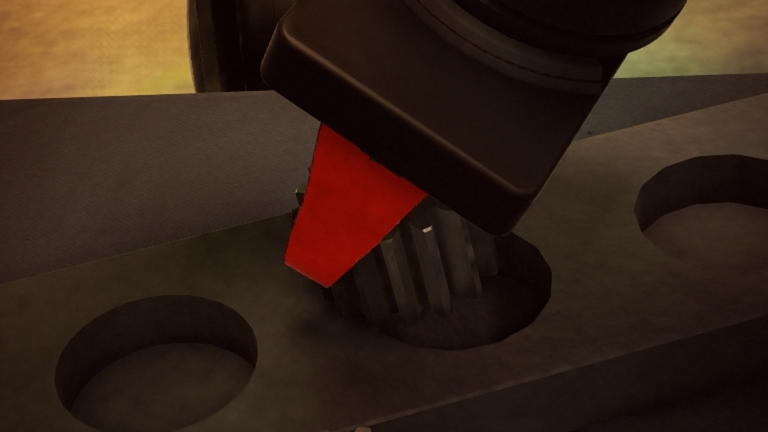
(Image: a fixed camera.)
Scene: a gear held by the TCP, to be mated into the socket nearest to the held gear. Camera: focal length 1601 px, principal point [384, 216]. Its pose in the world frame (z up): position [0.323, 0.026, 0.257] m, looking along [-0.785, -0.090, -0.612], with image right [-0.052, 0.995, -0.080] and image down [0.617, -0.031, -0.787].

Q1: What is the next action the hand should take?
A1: Swing the gear's tail end 7 degrees right, pivoting on its lower end. Shift the gear 9.4 mm right and 2.4 mm to the near side. Then push it straight in.
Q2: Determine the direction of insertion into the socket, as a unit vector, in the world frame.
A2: [0.00, 0.00, -1.00]
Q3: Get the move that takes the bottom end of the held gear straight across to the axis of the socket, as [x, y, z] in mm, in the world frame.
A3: [1.6, 9.6, 0.0]
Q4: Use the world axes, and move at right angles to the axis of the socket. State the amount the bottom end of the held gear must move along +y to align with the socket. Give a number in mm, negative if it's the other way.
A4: 9.6
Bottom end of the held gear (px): [410, 266]
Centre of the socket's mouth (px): [453, 283]
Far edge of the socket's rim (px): [447, 222]
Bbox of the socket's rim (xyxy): [356, 222, 551, 349]
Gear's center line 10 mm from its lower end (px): [402, 232]
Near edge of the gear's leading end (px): [414, 328]
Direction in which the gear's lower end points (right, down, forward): [0.21, 0.77, 0.60]
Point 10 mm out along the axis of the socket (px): [451, 249]
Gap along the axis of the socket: 4.1 mm
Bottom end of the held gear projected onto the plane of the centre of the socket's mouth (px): [412, 279]
